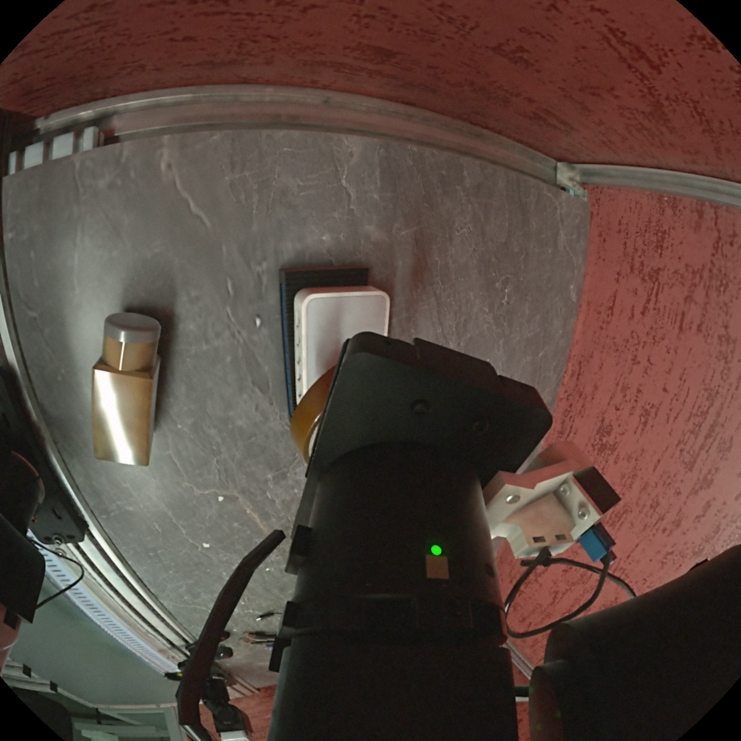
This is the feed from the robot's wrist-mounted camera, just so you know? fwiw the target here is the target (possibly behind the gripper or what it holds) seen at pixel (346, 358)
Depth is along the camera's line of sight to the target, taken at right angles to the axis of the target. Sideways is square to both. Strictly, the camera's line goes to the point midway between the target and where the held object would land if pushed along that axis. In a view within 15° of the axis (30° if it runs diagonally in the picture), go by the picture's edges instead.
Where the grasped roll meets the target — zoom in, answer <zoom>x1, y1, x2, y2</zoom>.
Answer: <zoom>160, 260, 440, 540</zoom>
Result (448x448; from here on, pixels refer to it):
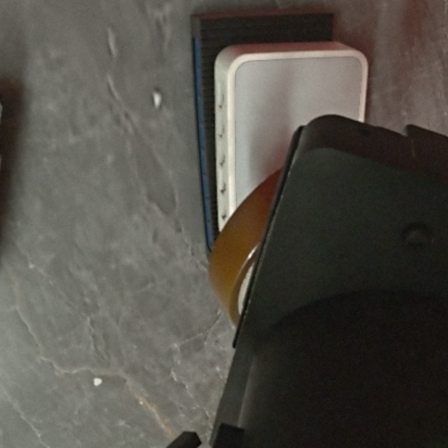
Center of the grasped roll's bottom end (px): x=309, y=231
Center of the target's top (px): x=298, y=157
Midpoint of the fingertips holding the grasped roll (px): x=380, y=160
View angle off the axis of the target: 31.4°
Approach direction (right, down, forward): [-0.45, -0.38, 0.81]
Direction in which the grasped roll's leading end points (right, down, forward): [-0.59, -0.61, 0.53]
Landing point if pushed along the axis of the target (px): x=268, y=184

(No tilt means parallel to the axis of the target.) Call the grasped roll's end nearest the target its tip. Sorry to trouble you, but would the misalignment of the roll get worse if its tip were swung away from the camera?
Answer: No

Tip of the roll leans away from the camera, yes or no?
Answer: No

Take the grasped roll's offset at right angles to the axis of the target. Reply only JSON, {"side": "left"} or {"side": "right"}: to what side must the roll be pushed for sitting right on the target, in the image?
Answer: {"side": "right"}

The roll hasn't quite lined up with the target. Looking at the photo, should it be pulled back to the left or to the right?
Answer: It should be pulled back to the right.
